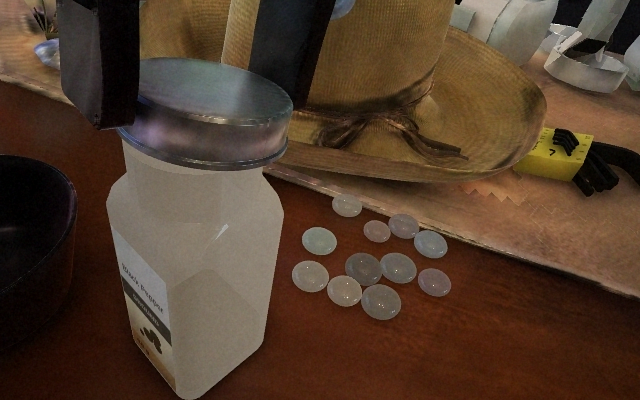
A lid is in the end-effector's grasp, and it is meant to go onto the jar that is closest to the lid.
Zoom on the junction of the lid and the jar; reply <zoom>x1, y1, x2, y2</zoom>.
<zoom>50, 0, 350, 300</zoom>
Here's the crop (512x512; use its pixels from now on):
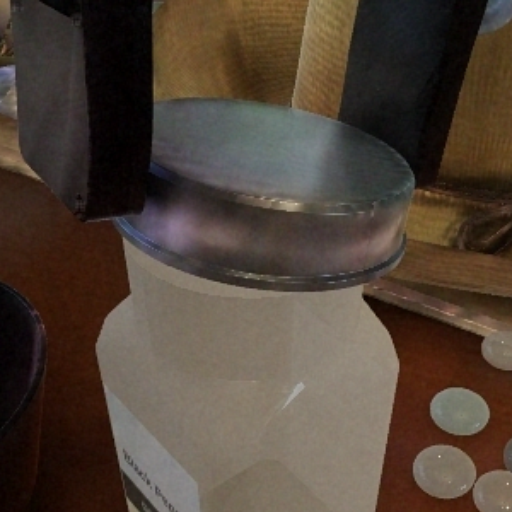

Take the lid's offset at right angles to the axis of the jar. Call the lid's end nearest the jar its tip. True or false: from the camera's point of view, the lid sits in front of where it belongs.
True

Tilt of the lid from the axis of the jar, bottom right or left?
Left

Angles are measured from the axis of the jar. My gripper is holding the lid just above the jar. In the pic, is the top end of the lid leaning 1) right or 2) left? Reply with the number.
1

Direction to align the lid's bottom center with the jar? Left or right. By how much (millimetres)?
Left, 2.4 mm

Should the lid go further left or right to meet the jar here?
left

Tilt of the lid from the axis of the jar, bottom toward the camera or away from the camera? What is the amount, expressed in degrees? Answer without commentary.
Toward, 6.0°

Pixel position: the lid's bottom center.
(265,220)

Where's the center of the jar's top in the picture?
(250,227)

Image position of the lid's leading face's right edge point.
(404,236)

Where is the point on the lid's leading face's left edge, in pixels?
(107,201)

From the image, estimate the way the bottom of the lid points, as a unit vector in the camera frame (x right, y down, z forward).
[-0.24, 0.83, 0.51]

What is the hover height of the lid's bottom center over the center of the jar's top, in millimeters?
3.7 mm

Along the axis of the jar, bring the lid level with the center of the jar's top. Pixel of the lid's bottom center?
(266,240)
